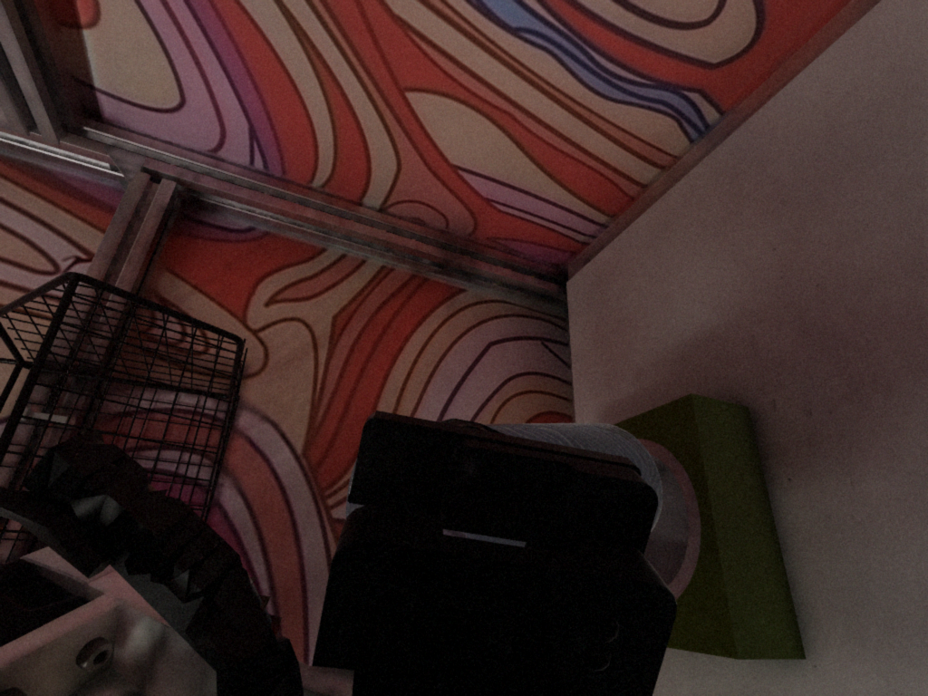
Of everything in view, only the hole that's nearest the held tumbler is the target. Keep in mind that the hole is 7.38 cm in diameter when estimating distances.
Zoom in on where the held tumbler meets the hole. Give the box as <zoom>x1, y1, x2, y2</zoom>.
<zoom>400, 300, 790, 690</zoom>
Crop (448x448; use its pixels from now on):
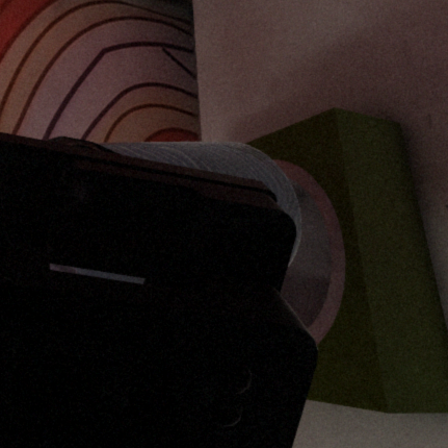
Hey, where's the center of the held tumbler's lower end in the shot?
(236, 210)
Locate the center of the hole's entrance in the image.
(269, 252)
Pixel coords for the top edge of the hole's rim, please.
(272, 173)
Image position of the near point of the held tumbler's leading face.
(301, 211)
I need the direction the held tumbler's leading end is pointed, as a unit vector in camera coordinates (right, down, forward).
[0.74, 0.04, 0.67]
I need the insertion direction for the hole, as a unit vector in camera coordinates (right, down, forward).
[0.92, 0.21, 0.33]
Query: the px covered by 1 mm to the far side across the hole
1.5
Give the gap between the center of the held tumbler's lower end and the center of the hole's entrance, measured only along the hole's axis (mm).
14.2
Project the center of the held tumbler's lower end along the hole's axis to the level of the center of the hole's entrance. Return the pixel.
(259, 214)
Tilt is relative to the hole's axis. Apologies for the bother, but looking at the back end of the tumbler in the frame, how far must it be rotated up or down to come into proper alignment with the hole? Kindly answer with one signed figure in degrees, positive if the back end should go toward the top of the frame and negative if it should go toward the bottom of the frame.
+13.4°
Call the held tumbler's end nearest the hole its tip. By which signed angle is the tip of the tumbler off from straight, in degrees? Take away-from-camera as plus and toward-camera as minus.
+20.2°
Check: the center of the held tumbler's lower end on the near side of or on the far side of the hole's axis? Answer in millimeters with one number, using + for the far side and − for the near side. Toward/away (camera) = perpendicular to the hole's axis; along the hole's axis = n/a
+8.2
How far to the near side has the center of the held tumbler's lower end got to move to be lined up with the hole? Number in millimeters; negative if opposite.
+8.2
